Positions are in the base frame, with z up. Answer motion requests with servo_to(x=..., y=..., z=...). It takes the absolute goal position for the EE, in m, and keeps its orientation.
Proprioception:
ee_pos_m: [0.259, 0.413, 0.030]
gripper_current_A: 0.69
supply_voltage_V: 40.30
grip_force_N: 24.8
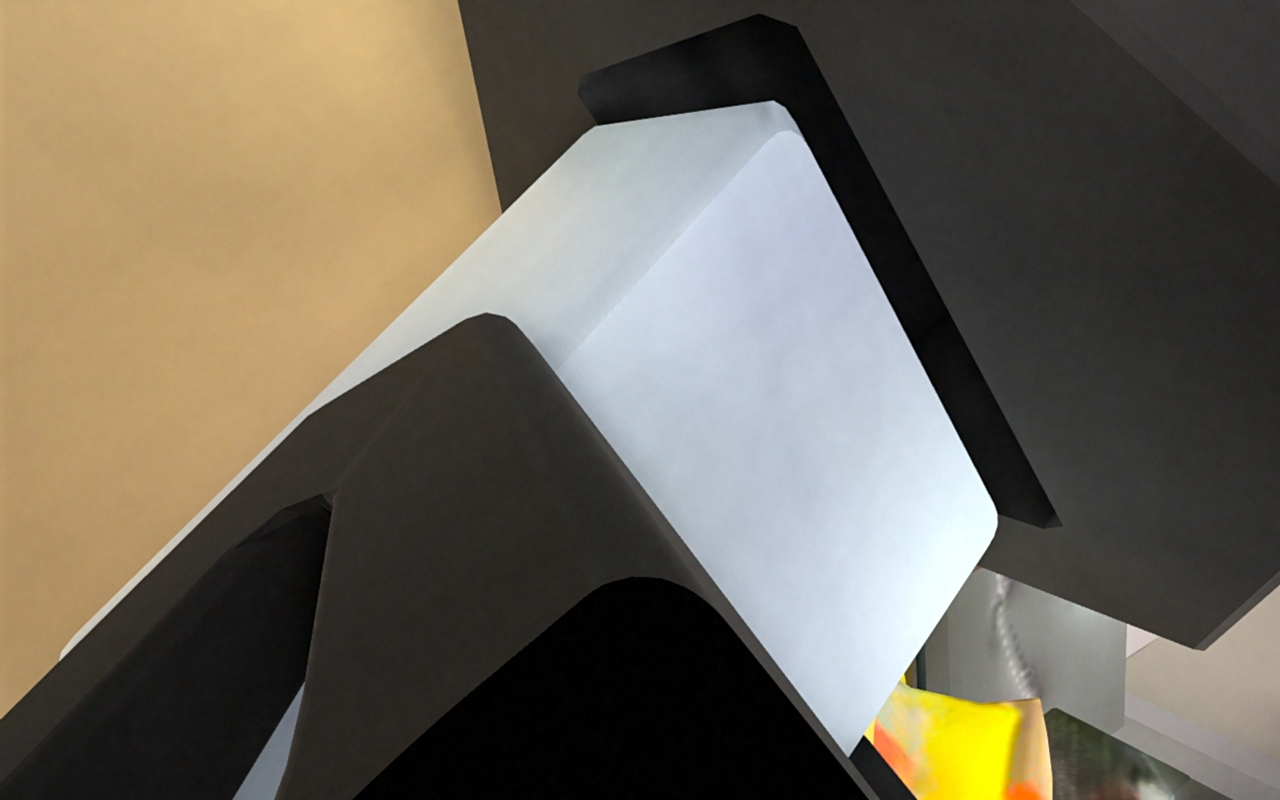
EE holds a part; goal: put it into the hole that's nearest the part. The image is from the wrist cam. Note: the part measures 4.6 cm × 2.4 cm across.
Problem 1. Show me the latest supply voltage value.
40.30 V
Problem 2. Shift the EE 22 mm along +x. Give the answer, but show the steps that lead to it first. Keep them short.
Now at [0.259, 0.413, 0.030]
Move by [0.022, 0.000, 0.000]
x: 0.259 + 0.022 = 0.281
y: 0.413 + 0.000 = 0.413
z: 0.030 + 0.000 = 0.030
Final answer: servo_to(x=0.281, y=0.413, z=0.030)
